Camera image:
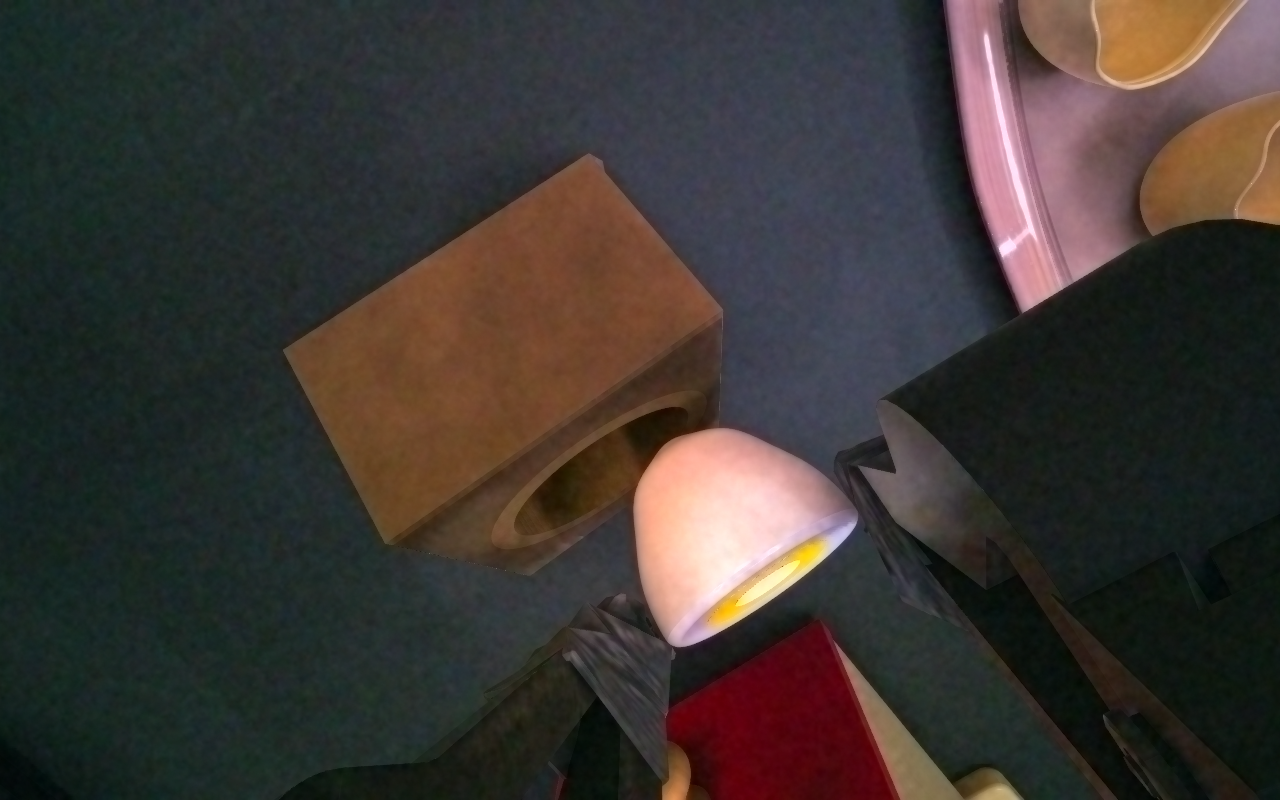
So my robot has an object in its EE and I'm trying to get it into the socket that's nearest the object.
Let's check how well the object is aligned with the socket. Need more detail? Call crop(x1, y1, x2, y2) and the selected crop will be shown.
crop(290, 120, 850, 680)
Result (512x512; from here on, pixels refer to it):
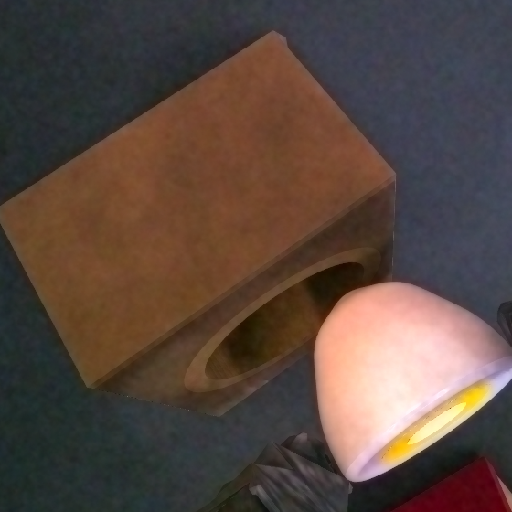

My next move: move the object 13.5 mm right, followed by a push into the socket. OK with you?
Not yet. That move goes the wrong way. Tilt the object's tail end 2 degrees right and 9 degrees away from the camera, pivoting on its leading end. Shift the object 13.5 mm left. Then guide it straight in.

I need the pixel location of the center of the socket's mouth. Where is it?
[287, 323]

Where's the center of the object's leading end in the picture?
[347, 296]

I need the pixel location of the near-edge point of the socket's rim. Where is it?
[265, 302]

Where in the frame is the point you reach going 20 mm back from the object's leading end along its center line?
[401, 373]

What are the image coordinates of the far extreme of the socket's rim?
[304, 338]

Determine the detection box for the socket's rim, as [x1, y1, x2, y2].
[205, 262, 364, 379]

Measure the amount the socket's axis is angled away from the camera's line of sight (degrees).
75

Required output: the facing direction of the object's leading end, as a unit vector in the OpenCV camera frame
[-0.51, -0.73, 0.46]

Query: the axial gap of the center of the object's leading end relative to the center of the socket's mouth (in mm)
3.0

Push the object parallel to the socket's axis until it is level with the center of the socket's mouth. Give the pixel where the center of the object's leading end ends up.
[338, 285]

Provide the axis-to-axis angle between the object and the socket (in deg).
9
